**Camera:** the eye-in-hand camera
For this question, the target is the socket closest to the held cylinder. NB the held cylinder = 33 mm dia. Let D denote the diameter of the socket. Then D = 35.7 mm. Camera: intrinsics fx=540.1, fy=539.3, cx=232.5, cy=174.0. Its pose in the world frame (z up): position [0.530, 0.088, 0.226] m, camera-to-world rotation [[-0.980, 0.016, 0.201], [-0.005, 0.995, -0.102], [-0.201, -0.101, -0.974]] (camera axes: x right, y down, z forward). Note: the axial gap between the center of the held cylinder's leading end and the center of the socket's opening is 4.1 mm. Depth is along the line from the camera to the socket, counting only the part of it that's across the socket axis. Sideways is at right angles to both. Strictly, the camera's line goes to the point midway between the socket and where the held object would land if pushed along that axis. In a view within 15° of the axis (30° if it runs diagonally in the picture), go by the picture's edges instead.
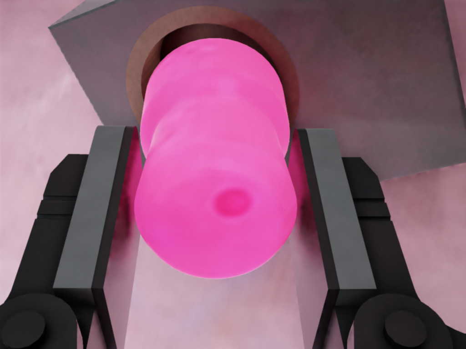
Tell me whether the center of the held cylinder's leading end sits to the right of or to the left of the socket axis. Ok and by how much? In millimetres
1.6 mm right
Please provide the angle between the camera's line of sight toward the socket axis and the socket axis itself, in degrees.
27
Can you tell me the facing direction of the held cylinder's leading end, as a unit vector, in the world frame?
[0.19, -0.64, -0.75]
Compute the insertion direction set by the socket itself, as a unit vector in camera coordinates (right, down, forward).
[0.16, -0.54, 0.82]
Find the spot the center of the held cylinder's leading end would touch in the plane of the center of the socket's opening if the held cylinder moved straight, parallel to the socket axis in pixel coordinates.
x=218, y=94
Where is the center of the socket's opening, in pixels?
x=210, y=94
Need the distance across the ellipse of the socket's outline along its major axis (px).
145
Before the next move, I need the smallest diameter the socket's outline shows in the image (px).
129
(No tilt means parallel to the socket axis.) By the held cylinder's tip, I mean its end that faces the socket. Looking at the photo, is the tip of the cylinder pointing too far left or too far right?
It's pointing too far left.
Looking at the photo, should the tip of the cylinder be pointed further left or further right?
It should be pointed further right.
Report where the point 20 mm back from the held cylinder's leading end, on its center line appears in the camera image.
x=215, y=143
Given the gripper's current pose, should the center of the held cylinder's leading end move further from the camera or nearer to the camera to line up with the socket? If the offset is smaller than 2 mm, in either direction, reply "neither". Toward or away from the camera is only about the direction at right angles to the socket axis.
neither
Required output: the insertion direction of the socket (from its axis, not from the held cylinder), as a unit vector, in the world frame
[0.00, -0.62, -0.78]
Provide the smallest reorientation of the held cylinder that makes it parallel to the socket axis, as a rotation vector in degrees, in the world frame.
[2, 9, -7]
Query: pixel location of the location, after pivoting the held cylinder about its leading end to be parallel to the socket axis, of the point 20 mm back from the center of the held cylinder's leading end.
x=197, y=142
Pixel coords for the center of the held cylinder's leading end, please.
x=214, y=101
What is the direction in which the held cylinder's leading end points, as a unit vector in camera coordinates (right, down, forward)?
[-0.03, -0.56, 0.83]
